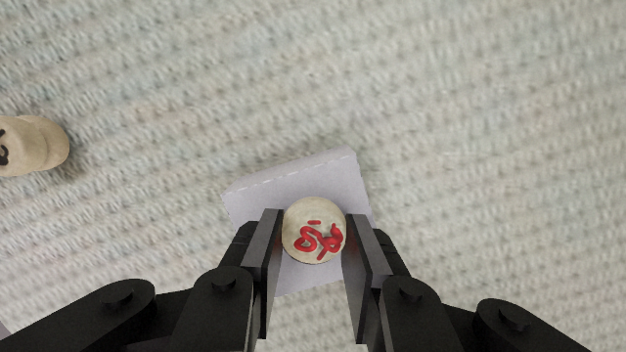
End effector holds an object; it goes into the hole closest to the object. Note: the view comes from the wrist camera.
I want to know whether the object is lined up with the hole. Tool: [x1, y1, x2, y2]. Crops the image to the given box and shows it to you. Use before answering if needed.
[250, 140, 390, 280]
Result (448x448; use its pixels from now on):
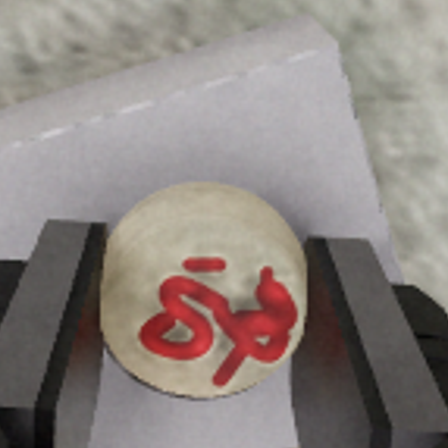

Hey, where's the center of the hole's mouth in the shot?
(199, 304)

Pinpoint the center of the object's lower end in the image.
(202, 265)

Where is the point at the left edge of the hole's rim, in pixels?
(91, 304)

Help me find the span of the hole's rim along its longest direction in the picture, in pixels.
215 px

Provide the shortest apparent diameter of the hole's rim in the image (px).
197 px

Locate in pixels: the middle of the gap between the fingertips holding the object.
(201, 332)

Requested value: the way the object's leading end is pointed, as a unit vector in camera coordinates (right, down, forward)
[0.00, -0.35, 0.94]

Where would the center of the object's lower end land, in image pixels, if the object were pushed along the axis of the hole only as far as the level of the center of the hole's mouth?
(202, 259)

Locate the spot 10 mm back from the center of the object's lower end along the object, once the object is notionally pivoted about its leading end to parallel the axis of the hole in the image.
(203, 302)

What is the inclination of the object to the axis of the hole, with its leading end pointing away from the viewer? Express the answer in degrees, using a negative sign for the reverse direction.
-6

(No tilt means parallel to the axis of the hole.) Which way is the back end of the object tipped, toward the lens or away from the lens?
Away from the lens

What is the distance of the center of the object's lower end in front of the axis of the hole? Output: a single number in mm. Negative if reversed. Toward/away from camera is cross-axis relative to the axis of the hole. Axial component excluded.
+6.0

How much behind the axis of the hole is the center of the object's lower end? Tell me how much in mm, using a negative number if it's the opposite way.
-6.0

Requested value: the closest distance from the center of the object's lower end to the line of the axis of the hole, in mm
6.0 mm
